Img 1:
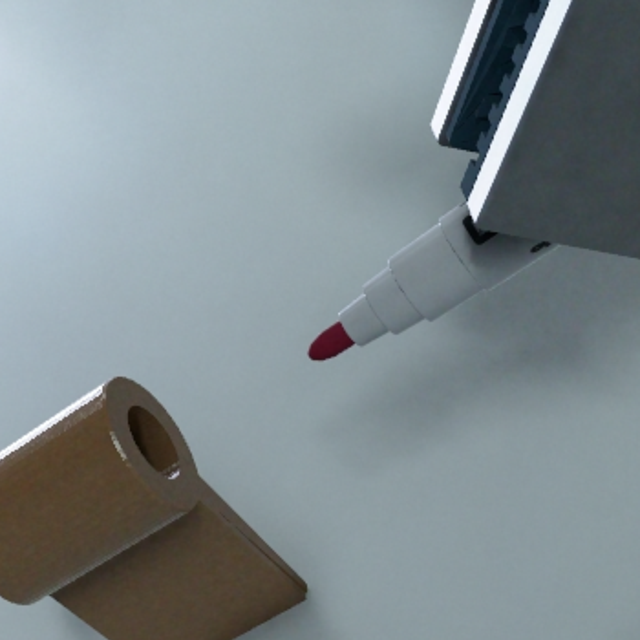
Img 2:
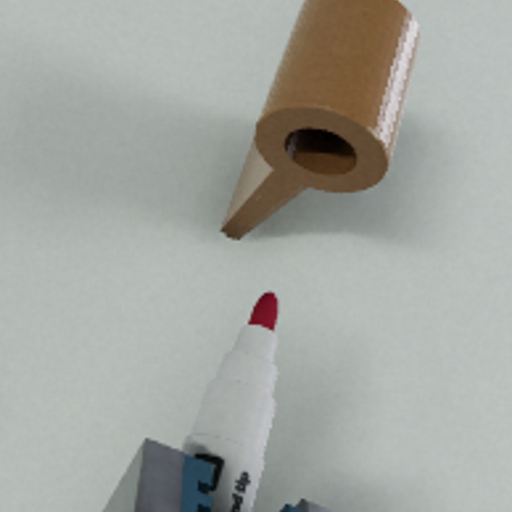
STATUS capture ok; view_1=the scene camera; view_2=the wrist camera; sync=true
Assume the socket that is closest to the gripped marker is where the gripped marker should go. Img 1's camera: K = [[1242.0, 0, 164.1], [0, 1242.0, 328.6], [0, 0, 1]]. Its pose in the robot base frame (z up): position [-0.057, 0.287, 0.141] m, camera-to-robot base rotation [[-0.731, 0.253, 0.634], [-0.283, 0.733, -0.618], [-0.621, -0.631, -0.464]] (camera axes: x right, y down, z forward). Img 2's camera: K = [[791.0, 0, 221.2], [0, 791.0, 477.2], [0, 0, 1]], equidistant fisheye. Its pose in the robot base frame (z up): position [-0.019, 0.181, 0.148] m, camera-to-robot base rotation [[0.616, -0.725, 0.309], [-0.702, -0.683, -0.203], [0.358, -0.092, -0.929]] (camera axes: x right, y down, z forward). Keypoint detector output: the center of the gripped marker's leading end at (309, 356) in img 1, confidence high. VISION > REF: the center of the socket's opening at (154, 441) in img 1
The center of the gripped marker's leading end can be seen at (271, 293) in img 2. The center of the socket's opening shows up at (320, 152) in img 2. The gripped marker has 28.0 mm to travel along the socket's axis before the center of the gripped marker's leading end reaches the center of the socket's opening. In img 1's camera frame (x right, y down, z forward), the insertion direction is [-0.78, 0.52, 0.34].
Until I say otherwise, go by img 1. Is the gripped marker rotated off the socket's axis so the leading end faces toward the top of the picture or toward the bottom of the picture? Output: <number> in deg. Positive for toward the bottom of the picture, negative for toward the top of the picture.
1
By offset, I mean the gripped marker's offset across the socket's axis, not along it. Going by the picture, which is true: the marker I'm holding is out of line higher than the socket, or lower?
lower
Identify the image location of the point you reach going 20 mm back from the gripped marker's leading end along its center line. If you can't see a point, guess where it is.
(423, 281)
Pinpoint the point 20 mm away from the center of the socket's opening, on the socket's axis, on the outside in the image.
(258, 376)
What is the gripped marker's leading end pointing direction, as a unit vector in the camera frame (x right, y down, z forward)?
[-0.76, 0.54, 0.35]
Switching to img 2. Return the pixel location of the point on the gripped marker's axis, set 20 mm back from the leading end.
(237, 407)
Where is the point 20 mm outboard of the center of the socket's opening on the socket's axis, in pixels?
(290, 247)
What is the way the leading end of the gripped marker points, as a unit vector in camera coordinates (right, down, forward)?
[0.28, -0.93, 0.23]
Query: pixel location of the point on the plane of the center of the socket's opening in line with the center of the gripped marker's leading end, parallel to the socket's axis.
(314, 156)
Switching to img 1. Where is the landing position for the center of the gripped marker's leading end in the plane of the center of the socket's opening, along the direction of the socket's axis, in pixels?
(161, 449)
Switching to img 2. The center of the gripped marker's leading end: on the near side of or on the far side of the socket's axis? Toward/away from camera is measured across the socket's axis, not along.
far side
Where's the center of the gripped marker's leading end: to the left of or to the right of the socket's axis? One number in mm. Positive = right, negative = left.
-0.8
